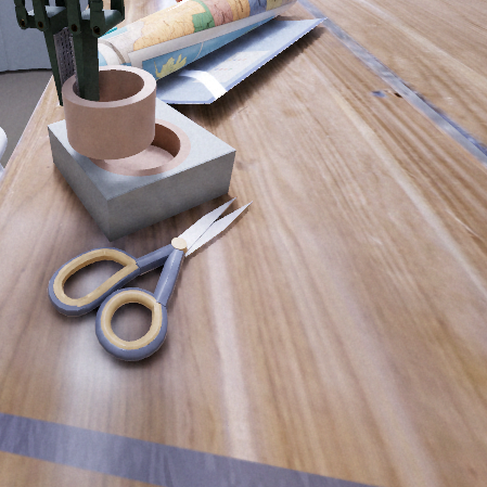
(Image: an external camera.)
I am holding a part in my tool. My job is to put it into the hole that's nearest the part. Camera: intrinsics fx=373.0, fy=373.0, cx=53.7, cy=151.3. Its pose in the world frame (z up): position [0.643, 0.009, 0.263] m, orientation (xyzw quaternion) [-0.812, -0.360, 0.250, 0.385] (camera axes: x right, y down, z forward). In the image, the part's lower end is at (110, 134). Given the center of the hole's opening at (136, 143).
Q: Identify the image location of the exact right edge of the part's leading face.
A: (154, 132)

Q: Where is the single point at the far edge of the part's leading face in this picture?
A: (110, 112)

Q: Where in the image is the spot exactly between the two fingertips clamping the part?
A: (79, 99)

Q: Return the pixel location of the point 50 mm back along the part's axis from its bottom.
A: (107, 84)

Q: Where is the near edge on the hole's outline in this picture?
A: (138, 169)

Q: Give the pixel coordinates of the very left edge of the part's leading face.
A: (67, 135)

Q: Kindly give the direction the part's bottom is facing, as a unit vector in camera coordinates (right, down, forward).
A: [0.13, 0.81, 0.58]

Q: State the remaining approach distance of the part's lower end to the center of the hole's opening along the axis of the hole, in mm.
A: 19.6 mm

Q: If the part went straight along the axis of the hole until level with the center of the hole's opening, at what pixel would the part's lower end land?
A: (111, 151)

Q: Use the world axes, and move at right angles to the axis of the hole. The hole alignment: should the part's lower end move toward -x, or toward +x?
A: +x

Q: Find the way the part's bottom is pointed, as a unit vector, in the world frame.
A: [0.00, 0.00, -1.00]

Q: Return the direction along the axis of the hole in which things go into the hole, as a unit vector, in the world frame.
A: [0.00, 0.00, -1.00]

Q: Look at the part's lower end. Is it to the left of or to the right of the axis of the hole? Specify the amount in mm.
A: left, 23.8 mm

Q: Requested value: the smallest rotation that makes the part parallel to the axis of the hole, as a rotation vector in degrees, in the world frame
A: [0, 0, 0]

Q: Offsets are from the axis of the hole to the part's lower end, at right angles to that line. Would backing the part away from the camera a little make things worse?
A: No

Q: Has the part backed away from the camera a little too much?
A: No
